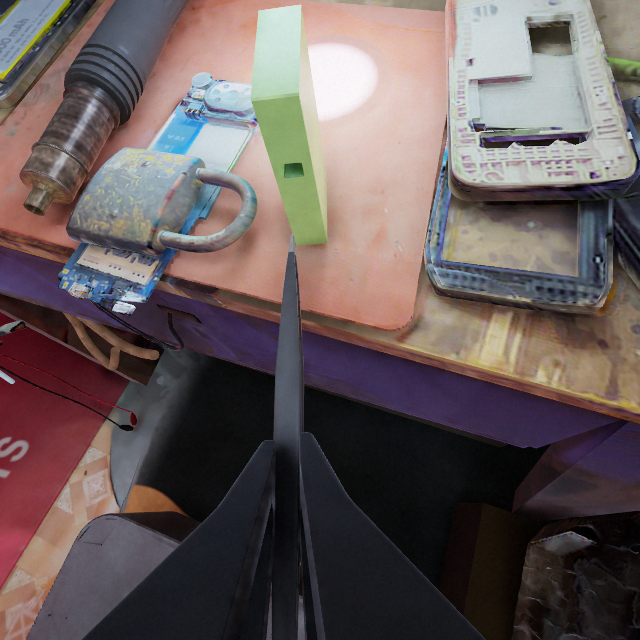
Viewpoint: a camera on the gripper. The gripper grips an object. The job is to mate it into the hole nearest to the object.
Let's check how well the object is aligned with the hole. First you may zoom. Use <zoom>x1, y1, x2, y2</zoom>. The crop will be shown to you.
<zoom>170, 100, 390, 320</zoom>
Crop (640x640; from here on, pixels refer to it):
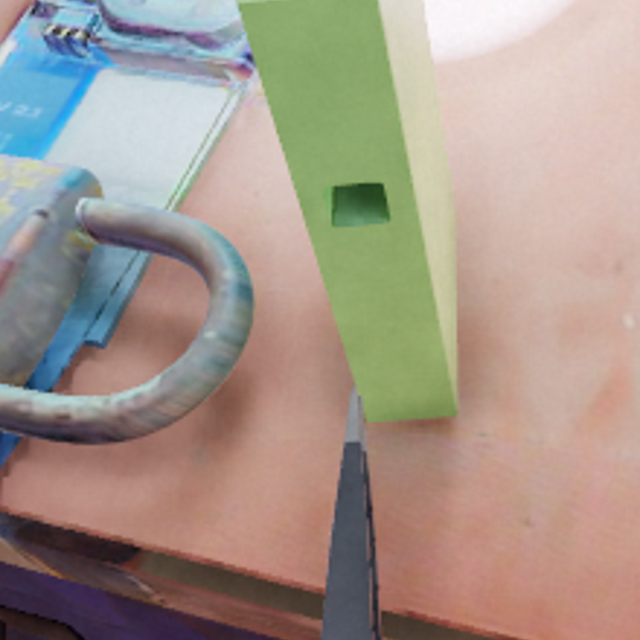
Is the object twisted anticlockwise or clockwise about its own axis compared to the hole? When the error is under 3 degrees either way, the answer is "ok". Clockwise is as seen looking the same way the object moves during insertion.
Anticlockwise
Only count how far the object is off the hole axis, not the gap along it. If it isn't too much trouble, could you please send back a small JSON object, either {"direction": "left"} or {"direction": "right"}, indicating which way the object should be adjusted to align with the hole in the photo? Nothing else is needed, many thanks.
{"direction": "left"}
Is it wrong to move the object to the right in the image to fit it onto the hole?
Yes
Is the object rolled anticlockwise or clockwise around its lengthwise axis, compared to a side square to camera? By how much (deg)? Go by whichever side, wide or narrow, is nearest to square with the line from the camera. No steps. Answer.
Anticlockwise, 17.9 degrees
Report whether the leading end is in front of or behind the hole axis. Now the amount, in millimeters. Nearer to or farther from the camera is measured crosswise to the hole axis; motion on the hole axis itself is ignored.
Behind, 2 mm
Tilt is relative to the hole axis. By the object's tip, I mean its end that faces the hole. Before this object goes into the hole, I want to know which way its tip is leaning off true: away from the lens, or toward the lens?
Toward the lens
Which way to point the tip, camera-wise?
Away from the camera.
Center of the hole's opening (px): (356, 205)
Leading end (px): (357, 391)
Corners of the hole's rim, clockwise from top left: (320, 187), (382, 181), (392, 222), (332, 228)
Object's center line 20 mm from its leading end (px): (353, 560)
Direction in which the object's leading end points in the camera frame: [0.00, -0.95, 0.33]
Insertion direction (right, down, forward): [0.00, -0.91, 0.41]
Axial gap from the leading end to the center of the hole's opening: 25 mm
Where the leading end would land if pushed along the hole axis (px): (361, 219)
